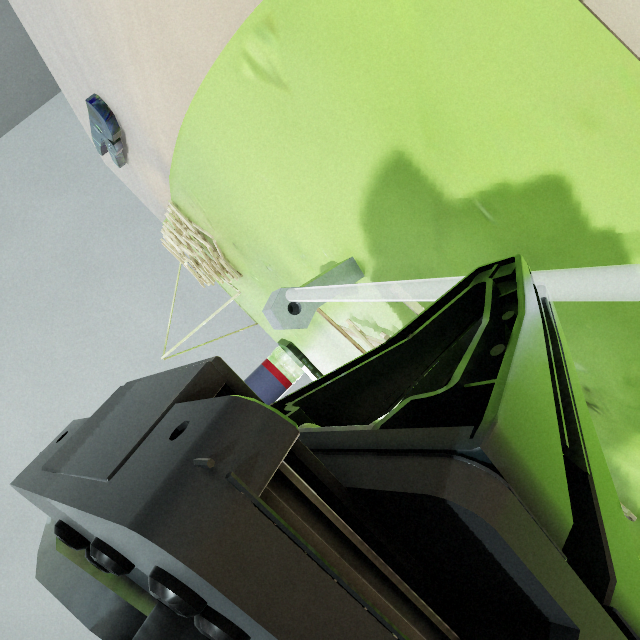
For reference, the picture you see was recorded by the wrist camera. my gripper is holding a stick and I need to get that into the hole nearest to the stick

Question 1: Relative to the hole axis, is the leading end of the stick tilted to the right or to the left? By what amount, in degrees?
Left, 10 degrees
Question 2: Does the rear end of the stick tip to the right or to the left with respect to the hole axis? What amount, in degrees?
Right, 10 degrees
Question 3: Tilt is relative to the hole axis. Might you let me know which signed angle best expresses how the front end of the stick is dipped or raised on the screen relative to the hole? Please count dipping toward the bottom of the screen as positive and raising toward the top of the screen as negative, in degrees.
-3°
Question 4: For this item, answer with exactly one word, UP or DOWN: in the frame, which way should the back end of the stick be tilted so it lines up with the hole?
UP
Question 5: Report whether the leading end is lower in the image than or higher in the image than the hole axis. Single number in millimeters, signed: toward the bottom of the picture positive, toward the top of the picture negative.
-7.0
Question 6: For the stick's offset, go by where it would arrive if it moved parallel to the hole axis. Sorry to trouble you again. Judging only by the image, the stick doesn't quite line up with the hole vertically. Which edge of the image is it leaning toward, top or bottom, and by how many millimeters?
Top, 7.0 mm
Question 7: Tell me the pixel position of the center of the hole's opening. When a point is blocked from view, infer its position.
[294, 308]
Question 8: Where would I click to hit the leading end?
[291, 294]
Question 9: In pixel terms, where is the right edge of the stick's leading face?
[298, 295]
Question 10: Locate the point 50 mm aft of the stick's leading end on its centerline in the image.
[331, 293]
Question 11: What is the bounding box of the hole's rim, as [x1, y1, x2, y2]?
[287, 300, 301, 315]
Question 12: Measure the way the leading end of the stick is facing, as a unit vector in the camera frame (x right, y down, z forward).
[-0.41, -0.03, 0.91]
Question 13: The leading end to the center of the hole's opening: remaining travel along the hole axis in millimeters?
Hard to tell from nearly end-on: roughly 0 to 19 mm. A look from the side would settle it.
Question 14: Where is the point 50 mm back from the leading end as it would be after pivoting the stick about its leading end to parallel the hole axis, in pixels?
[312, 287]
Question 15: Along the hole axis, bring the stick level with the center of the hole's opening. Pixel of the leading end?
[290, 295]
